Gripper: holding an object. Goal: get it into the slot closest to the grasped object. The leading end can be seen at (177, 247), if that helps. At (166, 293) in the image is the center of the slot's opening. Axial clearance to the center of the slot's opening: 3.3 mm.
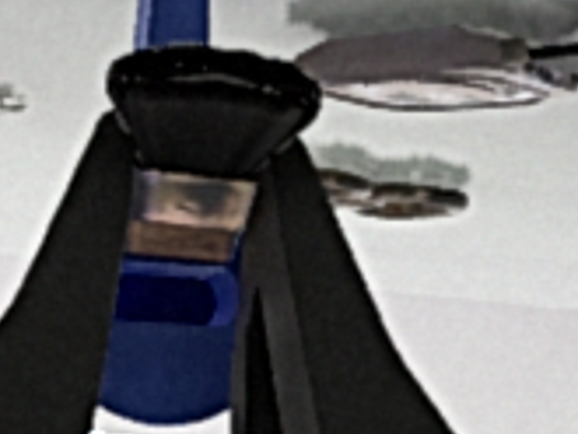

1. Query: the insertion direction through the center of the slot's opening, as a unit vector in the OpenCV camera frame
[-0.04, 0.23, 0.97]
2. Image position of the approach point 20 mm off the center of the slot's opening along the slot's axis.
(182, 284)
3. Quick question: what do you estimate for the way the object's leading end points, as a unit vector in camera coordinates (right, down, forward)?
[-0.06, 0.53, 0.85]
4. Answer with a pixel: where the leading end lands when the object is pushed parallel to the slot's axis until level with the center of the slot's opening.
(175, 249)
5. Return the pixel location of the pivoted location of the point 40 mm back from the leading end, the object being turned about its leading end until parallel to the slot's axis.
(217, 213)
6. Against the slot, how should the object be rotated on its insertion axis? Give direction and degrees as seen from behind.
Anticlockwise 3°
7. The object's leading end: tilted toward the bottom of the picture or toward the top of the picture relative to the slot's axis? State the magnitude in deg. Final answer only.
down, 19°
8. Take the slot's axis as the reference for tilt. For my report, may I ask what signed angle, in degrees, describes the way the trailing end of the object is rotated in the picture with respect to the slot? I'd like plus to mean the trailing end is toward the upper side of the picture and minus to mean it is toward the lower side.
+19°
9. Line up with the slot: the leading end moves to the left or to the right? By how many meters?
left, 0.0010 m
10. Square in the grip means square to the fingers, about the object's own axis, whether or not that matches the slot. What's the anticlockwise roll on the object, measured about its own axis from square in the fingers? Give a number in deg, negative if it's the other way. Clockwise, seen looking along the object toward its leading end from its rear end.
0
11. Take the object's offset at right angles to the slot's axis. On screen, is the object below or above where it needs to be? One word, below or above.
above
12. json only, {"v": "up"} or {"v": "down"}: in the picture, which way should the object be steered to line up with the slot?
{"v": "down"}
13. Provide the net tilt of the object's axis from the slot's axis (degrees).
19°
